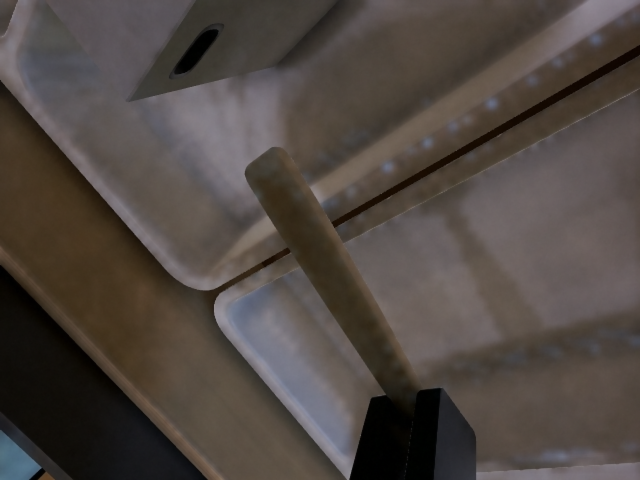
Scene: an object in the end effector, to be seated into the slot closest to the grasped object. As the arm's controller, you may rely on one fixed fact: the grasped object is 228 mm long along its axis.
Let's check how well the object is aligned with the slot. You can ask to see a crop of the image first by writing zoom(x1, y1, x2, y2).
zoom(10, 0, 390, 380)
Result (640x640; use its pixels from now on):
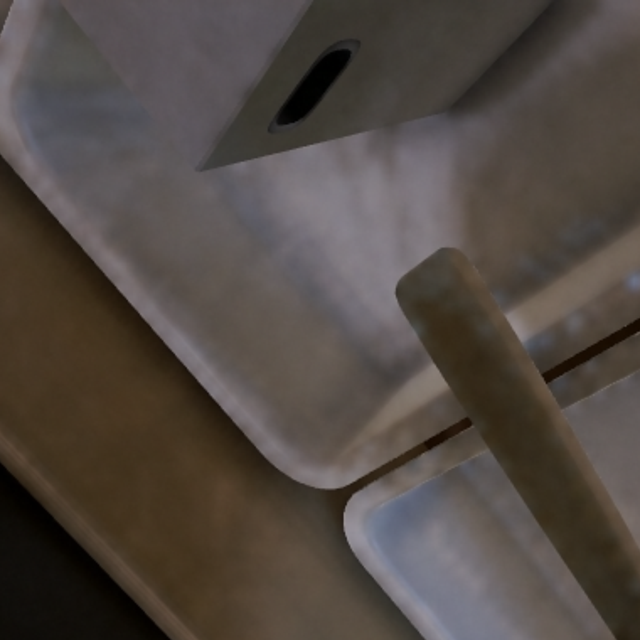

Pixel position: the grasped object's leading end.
[421, 262]

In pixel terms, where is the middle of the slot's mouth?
[313, 89]

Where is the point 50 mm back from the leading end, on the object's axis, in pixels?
[585, 531]

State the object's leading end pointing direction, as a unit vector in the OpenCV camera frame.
[-0.51, -0.84, -0.16]

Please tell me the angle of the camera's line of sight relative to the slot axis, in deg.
70 deg

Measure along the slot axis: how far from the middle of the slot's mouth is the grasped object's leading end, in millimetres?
31.3 mm

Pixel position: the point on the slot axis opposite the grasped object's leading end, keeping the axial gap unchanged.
[436, 257]

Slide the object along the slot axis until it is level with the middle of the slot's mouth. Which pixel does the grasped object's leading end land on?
[284, 78]

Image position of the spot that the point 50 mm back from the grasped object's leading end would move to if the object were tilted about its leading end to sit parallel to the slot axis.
[605, 512]

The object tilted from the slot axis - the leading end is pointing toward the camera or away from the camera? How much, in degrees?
Away, 2 deg

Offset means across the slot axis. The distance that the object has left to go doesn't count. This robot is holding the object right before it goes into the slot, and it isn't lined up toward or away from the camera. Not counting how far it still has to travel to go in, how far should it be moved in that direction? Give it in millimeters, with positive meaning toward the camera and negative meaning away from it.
-8.9 mm

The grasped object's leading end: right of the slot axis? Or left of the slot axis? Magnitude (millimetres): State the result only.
Left, 2.5 mm

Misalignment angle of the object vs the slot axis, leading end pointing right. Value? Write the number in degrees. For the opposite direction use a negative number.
+5
